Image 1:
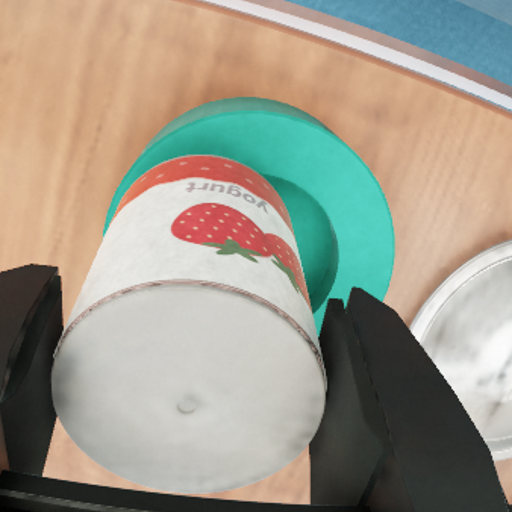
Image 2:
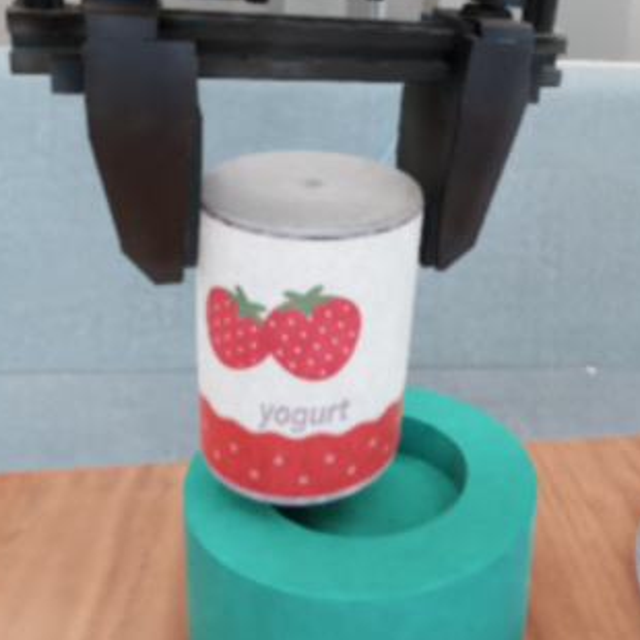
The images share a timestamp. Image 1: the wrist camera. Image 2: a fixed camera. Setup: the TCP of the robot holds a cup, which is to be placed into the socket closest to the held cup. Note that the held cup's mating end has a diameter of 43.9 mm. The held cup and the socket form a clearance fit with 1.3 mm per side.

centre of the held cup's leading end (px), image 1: x=202, y=238
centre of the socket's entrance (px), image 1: x=249, y=261
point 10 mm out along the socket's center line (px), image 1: x=251, y=276

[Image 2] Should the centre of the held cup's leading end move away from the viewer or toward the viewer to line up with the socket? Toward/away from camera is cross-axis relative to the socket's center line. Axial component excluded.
toward

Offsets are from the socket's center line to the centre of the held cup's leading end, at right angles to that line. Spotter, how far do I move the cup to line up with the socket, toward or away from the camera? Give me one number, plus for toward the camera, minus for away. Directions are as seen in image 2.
+3.8 mm
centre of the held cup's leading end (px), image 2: x=301, y=435
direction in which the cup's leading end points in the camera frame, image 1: [0.07, -0.47, 0.88]

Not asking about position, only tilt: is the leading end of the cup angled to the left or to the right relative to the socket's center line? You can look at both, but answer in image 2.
left

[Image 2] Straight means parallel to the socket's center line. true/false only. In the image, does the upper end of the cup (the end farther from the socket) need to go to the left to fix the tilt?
true
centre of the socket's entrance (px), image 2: x=364, y=466

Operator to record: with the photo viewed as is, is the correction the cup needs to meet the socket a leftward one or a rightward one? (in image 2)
Rightward

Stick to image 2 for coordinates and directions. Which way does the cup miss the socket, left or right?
left

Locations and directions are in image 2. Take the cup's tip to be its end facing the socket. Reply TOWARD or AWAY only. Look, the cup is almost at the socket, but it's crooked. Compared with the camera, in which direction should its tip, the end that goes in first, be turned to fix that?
TOWARD

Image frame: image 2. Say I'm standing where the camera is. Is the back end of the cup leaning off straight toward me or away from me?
Toward
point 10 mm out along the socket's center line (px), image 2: x=365, y=426
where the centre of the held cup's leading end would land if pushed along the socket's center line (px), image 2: x=301, y=458
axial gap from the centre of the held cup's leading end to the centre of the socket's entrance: 5.7 mm
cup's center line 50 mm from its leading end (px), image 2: x=310, y=232
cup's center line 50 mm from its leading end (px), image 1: x=190, y=367
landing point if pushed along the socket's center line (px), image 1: x=203, y=230
